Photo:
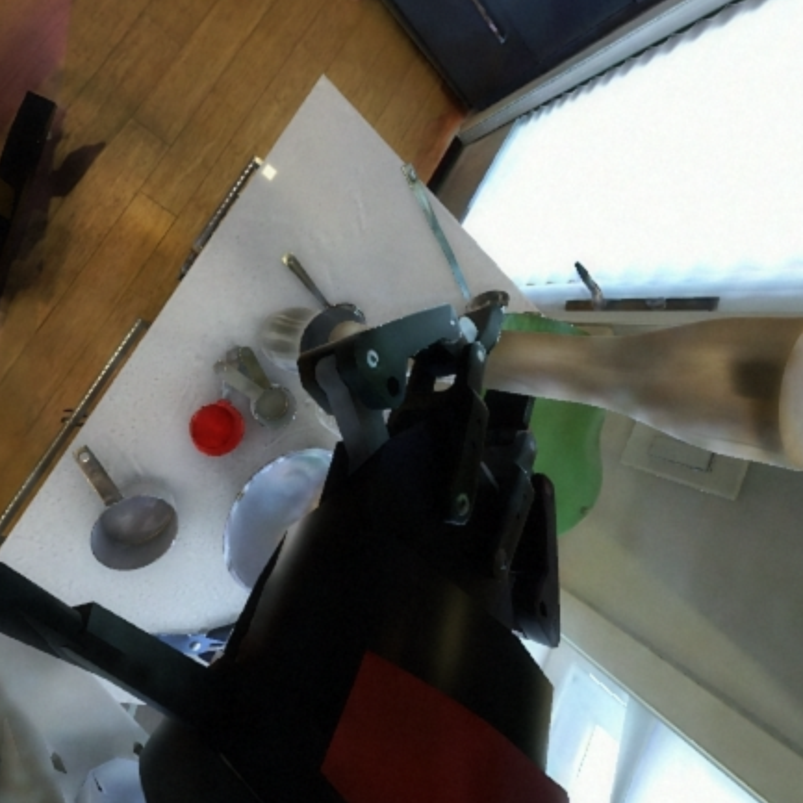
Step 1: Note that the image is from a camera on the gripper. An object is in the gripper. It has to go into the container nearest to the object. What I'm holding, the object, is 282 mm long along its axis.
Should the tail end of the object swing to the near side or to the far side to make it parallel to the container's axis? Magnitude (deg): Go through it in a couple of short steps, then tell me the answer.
If it were straight, the object would be seen about 29° from end-on
It's seen about 23° from end-on
Its tail end leans 29 - 23 = 6° to the near side, so its leading end points to the far side
Final answer: 6° to the far side
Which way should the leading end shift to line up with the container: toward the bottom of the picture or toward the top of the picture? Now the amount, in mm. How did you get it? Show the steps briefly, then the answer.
Leading end at (348, 342), container at (338, 348)
Gap along the axis ≈ 4.2 mm
Pushed straight in, it lands at (346, 342)
Its miss has a component of 7.8 px toward the top of the picture
Scale that way ≈ 1.02 px/mm
Offset = 7.8 / 1.02 = 7.6 mm
Final answer: 7.6 mm down
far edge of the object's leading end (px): (367, 346)
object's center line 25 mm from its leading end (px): (358, 344)
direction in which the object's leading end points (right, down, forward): [-0.34, -0.06, 0.94]
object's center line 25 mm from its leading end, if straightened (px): (361, 345)
